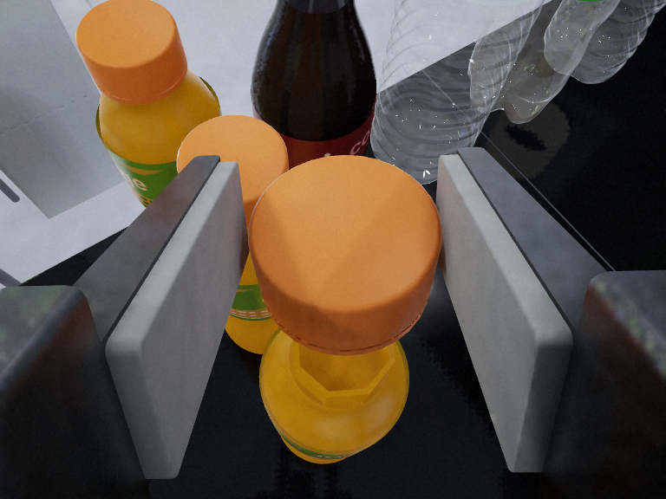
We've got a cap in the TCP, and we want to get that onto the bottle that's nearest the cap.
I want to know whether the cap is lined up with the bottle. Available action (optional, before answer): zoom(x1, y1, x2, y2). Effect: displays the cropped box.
zoom(200, 150, 530, 480)
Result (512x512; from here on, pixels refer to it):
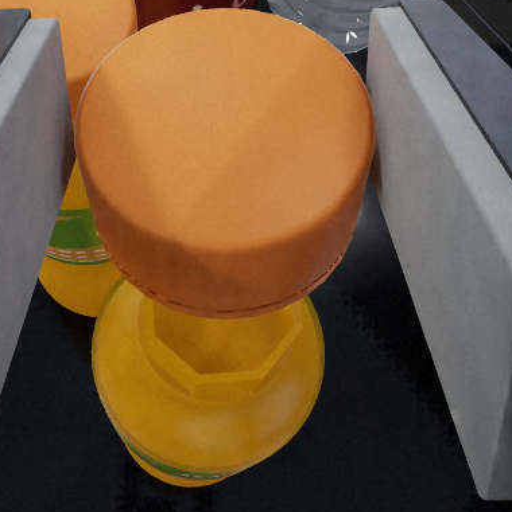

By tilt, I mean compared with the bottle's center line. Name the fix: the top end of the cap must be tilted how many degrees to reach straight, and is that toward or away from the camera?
7 degrees toward the camera

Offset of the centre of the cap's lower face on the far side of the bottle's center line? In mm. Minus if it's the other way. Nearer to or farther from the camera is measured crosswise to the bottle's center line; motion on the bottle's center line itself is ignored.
+4.1

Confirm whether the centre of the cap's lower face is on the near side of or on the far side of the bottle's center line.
far side

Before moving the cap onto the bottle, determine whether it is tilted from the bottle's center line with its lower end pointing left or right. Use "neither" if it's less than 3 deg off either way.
right

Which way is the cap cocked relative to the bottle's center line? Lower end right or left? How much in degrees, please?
right, 6 deg

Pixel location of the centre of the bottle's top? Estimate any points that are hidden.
(222,302)

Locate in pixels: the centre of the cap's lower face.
(225,196)

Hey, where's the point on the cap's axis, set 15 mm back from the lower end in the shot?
(224,128)

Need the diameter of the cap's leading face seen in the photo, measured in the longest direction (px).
262 px

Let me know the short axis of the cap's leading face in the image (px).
228 px

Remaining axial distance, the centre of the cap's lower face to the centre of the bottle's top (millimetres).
Can't tell exactly from nearly end-on: probably 33 to 47 mm. A side view would settle it.

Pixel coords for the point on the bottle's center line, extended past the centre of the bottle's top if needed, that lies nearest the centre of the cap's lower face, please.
(242,232)

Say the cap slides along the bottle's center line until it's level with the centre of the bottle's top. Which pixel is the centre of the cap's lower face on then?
(209,274)
